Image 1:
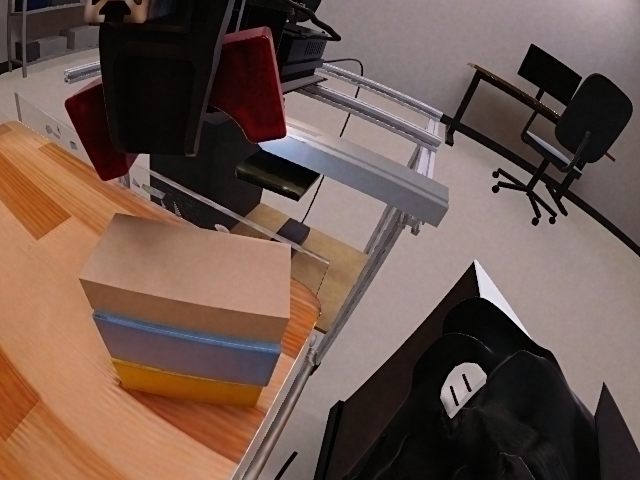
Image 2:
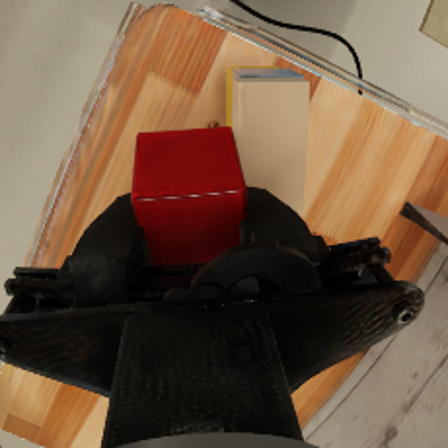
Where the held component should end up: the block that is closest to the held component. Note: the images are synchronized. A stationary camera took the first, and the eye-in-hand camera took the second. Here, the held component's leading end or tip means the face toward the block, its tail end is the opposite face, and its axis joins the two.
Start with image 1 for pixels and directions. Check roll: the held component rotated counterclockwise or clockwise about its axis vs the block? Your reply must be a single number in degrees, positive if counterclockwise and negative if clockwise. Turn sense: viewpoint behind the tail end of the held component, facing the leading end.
+5.2
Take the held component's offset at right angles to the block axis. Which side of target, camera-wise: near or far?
Far.
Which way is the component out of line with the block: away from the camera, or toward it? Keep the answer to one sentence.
It is out of line away from the camera.
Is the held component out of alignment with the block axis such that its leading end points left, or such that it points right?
Right
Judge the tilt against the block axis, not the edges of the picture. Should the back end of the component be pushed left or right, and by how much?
Right, 22.2°
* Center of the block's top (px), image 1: (189, 260)
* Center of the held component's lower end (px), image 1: (194, 139)
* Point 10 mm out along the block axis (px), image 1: (189, 234)
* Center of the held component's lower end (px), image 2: (192, 196)
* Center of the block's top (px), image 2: (272, 155)
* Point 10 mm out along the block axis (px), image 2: (277, 163)
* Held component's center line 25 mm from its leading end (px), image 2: (195, 251)
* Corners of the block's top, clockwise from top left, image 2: (237, 81), (310, 81), (302, 221), (234, 224)
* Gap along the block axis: 21 mm
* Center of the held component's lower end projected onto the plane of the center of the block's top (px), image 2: (191, 176)
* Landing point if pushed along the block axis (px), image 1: (190, 191)
